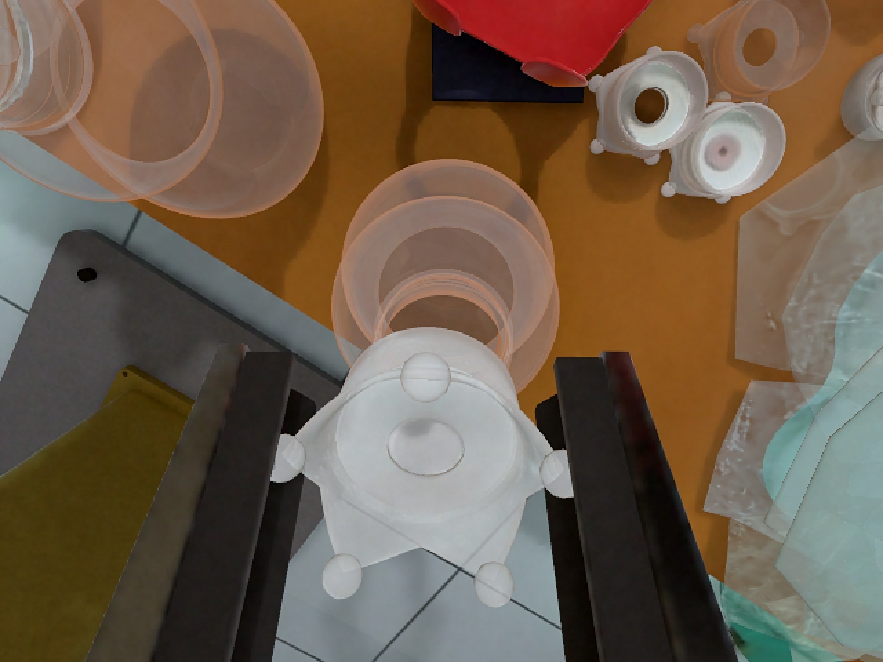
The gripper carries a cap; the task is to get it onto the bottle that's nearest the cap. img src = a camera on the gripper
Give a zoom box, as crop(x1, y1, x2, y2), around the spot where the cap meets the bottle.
crop(220, 170, 610, 560)
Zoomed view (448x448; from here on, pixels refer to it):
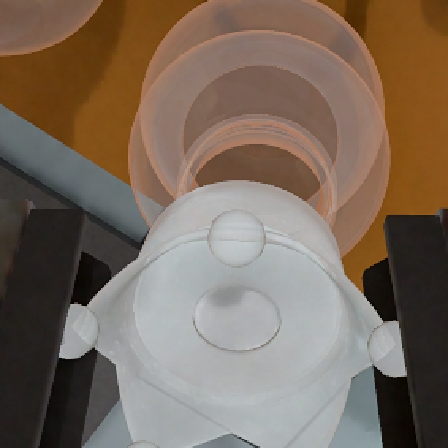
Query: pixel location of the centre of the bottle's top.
(254, 211)
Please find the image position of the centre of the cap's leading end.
(241, 271)
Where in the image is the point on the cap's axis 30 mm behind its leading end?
(230, 387)
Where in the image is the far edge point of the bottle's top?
(248, 282)
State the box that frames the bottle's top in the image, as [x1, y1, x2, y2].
[174, 135, 334, 281]
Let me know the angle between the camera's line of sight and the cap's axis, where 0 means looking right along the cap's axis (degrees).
33.5°
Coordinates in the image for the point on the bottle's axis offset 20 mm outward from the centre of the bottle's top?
(251, 250)
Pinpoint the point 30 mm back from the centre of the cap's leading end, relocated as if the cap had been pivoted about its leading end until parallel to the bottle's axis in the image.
(230, 372)
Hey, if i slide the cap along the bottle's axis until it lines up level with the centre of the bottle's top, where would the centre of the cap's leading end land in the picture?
(245, 226)
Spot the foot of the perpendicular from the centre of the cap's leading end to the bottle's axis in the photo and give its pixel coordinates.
(251, 253)
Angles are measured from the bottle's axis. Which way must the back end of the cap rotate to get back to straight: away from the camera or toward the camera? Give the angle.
Toward the camera, 5.1°
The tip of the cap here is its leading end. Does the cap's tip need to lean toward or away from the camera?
It needs to lean away from the camera.
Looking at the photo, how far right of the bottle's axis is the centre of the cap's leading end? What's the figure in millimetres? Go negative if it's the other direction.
-2
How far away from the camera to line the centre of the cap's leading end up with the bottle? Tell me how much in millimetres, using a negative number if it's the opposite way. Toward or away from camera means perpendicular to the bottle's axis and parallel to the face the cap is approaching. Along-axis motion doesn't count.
-4
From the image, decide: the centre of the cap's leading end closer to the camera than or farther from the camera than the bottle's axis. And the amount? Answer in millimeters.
farther, 4 mm
